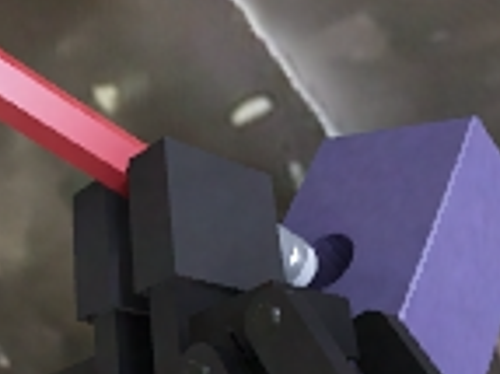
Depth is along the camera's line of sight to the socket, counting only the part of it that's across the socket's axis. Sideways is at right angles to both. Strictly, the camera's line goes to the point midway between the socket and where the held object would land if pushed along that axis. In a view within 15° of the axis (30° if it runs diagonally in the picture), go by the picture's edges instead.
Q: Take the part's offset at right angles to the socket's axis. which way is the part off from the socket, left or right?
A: left

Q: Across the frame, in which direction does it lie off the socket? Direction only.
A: left

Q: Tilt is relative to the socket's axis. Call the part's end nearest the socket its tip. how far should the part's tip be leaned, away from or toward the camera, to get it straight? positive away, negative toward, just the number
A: -2.1°

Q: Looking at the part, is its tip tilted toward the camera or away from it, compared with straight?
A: away

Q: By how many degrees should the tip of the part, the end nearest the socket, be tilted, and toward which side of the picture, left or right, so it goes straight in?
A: 12.7° to the left

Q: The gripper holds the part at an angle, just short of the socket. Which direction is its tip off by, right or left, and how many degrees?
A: Right, 12.7 degrees

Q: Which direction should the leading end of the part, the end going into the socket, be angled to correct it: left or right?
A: left
